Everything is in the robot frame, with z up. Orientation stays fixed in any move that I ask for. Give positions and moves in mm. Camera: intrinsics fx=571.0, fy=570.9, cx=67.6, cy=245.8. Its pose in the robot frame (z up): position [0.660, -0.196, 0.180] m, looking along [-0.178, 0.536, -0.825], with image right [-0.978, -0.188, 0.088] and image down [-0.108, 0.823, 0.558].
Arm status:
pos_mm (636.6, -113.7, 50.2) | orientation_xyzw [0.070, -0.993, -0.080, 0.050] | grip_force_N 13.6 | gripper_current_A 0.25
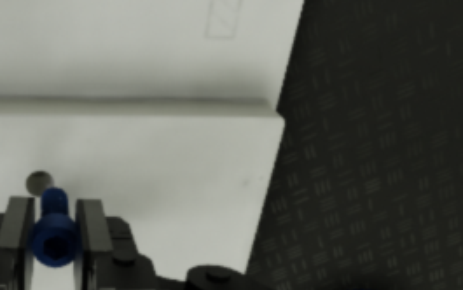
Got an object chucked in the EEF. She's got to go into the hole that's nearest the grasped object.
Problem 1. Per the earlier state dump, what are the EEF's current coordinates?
(636.6, -113.7, 50.2)

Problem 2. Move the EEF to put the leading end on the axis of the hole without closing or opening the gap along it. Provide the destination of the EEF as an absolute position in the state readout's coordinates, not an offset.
(640.8, -114.4, 50.2)
